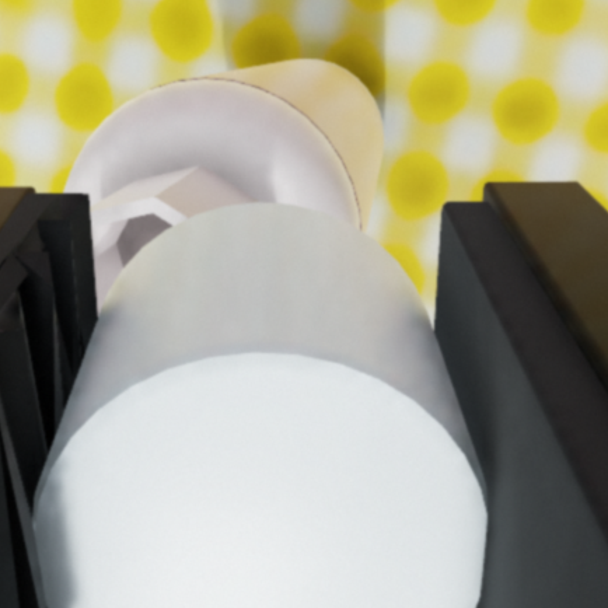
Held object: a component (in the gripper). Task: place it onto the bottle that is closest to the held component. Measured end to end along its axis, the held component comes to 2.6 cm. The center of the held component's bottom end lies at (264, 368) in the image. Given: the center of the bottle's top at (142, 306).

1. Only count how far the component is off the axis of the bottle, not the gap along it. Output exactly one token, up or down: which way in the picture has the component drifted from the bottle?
up

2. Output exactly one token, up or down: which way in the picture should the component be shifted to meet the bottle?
down

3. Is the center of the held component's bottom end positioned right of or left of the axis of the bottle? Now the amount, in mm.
15.0 mm right

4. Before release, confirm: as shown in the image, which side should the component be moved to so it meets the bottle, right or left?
Left

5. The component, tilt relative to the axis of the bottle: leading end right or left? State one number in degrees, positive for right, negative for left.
-8

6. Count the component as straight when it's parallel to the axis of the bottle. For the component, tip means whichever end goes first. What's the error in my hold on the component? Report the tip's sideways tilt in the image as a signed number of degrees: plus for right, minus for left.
-8°

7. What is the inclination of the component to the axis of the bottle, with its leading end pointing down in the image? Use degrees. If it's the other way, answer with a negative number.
-7
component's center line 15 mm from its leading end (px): (263, 466)
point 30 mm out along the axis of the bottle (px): (40, 411)
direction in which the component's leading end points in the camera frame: [-0.02, -0.48, 0.88]
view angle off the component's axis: 24°
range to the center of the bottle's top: 10.8 cm
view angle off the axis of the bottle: 20°
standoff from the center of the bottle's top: 22.2 mm
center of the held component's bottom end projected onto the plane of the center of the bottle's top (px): (297, 297)
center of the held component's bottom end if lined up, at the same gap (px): (73, 377)
